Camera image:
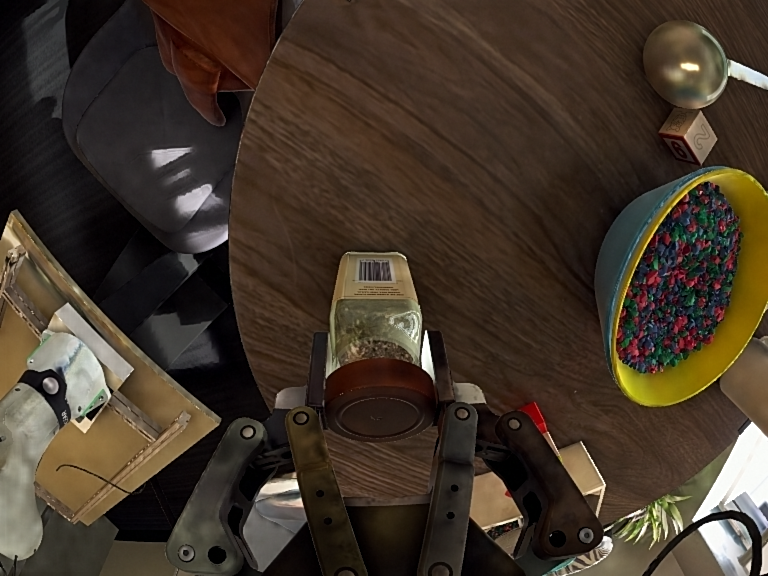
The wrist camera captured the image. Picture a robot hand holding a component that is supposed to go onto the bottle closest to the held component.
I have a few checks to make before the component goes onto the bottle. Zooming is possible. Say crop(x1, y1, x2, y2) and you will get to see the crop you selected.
crop(290, 260, 490, 460)
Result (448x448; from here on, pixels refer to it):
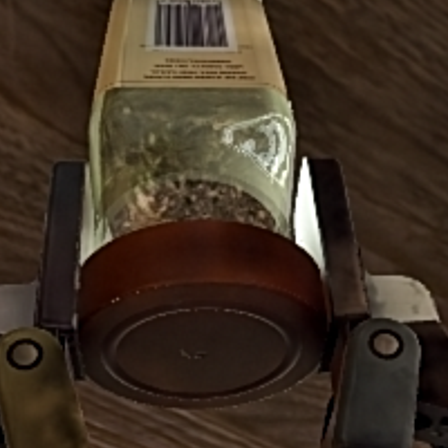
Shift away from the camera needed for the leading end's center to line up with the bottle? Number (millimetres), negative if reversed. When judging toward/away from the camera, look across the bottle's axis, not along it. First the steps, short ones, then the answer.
Leading end at [198, 296], bottle at [193, 256]
Gap along the axis ≈ 12.1 mm
Pushed straight on, it lands at [196, 256]
Its miss has a component of 0.4 px further from the camera
Scale that way ≈ 4.17 px/mm
Offset = 0.4 / 4.17 = 0.1 mm
=> -0.1
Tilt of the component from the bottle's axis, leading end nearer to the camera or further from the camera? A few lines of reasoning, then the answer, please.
Leading end at [198, 296]
10 mm back along its center line: [201, 344]
If it were straight, that would be at [200, 333]
The difference has a component of 12.4 px further from the camera
At about 4.26 px/mm, that's 12.4 / 4.26 = 2.9 mm
Its back end leans asin(2.9 / 10) = 17° that way, so its leading end points nearer to the camera
=> Nearer
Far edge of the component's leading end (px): [200, 358]
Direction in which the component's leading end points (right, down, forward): [-0.05, -0.65, 0.76]
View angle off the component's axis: 56°
